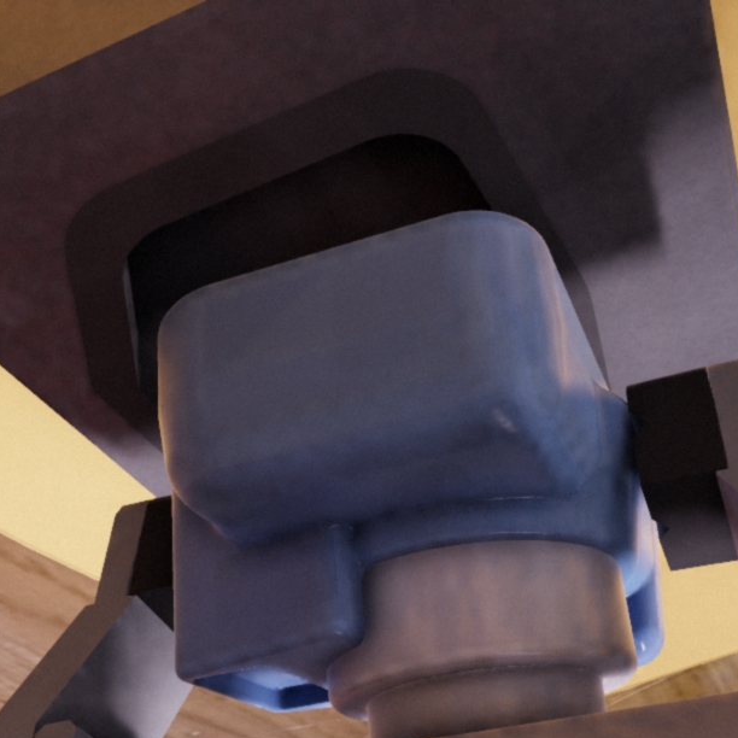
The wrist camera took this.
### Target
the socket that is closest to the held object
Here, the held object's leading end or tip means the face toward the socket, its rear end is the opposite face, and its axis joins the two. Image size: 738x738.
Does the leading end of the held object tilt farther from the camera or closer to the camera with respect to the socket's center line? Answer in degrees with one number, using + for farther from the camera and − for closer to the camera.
-9.9
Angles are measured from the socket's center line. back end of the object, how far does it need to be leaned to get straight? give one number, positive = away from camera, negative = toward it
-9.9°
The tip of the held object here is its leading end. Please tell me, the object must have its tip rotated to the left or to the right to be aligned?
To the left.
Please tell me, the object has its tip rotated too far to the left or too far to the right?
Too far to the right.
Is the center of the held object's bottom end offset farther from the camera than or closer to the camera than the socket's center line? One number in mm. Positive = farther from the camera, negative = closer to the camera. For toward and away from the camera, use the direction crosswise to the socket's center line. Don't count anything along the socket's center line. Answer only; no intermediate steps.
-11
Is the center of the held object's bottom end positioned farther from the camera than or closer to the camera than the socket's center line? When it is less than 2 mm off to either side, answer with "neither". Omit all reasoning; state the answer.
Closer
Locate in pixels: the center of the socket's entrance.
(375, 390)
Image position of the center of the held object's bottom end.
(420, 407)
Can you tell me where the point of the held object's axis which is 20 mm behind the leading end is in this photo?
(436, 548)
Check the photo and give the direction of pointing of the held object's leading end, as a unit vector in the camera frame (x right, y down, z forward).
[-0.10, -0.91, 0.40]
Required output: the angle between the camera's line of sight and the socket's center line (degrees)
52.6
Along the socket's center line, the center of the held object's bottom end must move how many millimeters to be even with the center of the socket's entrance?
12 mm
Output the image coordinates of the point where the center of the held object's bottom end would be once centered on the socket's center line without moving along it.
(387, 458)
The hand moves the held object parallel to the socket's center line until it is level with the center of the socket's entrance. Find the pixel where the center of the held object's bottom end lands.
(405, 338)
